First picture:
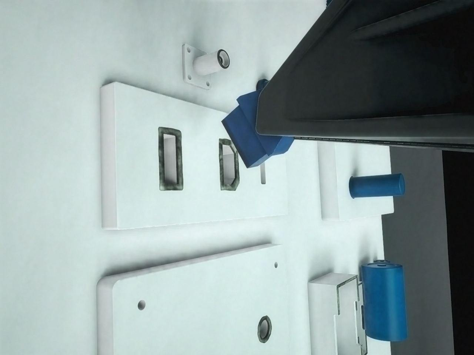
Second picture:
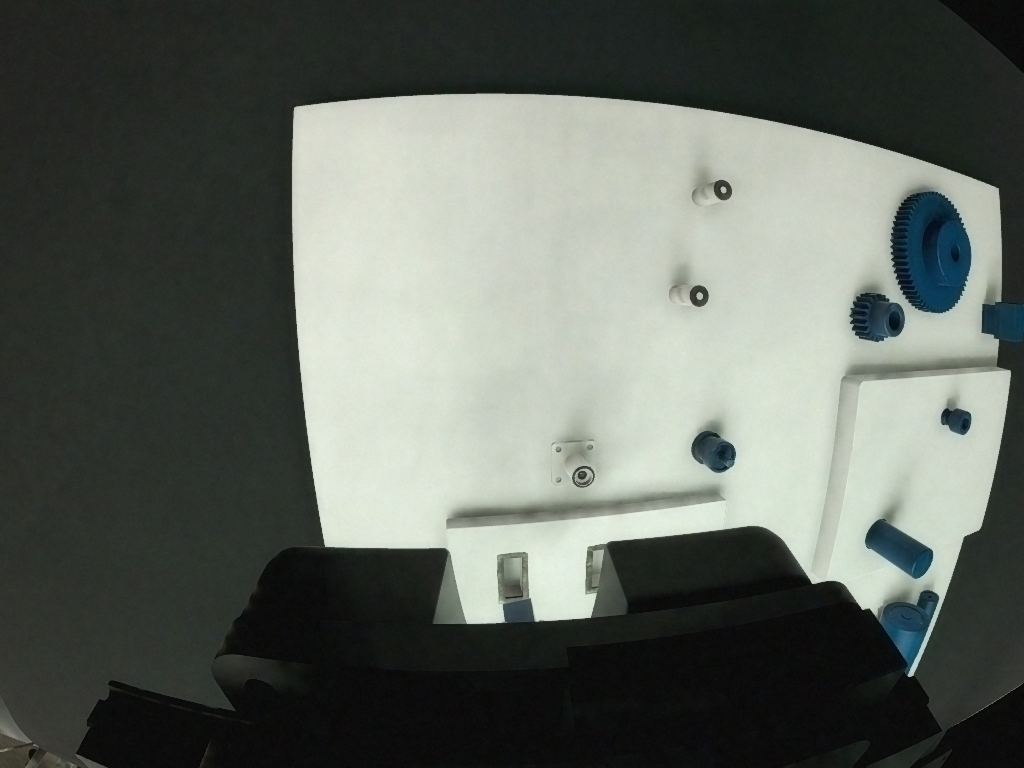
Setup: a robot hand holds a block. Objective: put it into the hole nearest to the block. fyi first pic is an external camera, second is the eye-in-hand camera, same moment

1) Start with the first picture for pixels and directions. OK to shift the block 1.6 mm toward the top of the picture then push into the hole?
No. That move goes the wrong way. Tilt the block's rear end 25° toward the bottom of the picture, pivoting on its leading end. Roll it 10° clockwise, as seen from its rear end. Move the block 1.6 mm toward the bottom of the picture. Then push it straight in.
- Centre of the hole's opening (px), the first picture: [171, 159]
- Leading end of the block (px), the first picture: [239, 143]
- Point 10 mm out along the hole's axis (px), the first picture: [190, 156]
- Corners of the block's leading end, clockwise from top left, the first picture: [220, 121], [232, 120], [258, 166], [246, 168]
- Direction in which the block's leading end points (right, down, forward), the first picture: [-0.65, 0.49, 0.58]
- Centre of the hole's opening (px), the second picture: [513, 578]
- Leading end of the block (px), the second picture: [523, 624]
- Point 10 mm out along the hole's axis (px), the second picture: [516, 592]
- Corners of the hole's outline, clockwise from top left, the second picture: [503, 558], [522, 557], [523, 597], [504, 598]
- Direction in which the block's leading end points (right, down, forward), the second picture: [0.01, 0.23, 0.97]
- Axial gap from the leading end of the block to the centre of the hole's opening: 32.6 mm
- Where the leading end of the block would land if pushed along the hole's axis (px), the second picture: [512, 575]
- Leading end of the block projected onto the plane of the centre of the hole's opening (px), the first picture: [170, 154]
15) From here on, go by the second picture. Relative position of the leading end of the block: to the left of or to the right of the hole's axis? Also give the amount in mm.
Left, 0.2 mm
